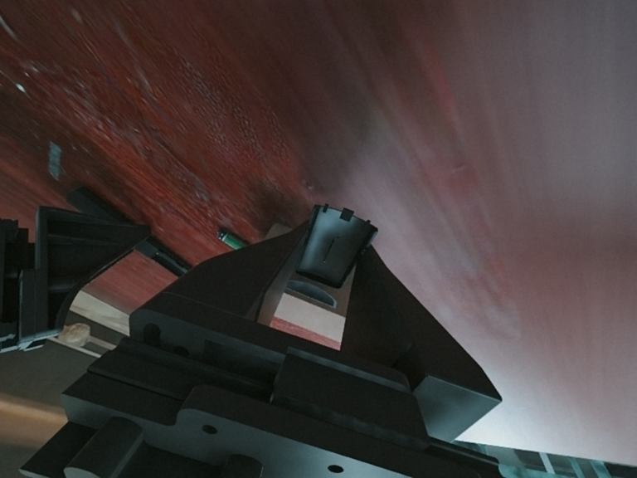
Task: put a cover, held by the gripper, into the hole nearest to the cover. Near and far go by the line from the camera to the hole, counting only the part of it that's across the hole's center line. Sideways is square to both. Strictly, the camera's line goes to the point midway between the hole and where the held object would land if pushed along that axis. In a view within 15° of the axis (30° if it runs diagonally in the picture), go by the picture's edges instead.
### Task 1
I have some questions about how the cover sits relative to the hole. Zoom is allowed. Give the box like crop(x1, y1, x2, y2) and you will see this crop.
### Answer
crop(230, 190, 390, 350)
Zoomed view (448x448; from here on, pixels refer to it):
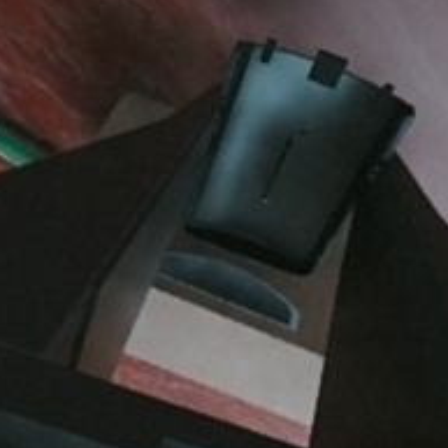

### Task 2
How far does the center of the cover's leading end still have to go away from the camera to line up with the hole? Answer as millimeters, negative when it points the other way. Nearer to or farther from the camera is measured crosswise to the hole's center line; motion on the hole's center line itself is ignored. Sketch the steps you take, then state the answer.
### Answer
Leading end at (245, 248), hole at (226, 282)
Gap along the axis ≈ 14.1 mm
Pushed straight in, it lands at (228, 276)
Its miss has a component of 6.1 px farther from the camera
Scale that way ≈ 3.11 px/mm
Offset = 6.1 / 3.11 = 2.0 mm
=> -2.0

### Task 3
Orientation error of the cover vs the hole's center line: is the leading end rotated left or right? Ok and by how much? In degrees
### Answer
3° right

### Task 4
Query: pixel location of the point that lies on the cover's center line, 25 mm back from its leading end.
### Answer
(276, 182)

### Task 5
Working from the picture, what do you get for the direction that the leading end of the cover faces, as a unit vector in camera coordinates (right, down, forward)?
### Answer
[-0.28, 0.73, 0.63]

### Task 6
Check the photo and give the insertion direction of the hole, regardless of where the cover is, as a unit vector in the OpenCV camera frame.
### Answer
[-0.32, 0.68, 0.66]

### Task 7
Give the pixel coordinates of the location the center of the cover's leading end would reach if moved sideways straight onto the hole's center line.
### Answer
(243, 254)

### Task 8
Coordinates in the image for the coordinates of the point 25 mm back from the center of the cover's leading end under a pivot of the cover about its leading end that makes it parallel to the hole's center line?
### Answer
(280, 188)
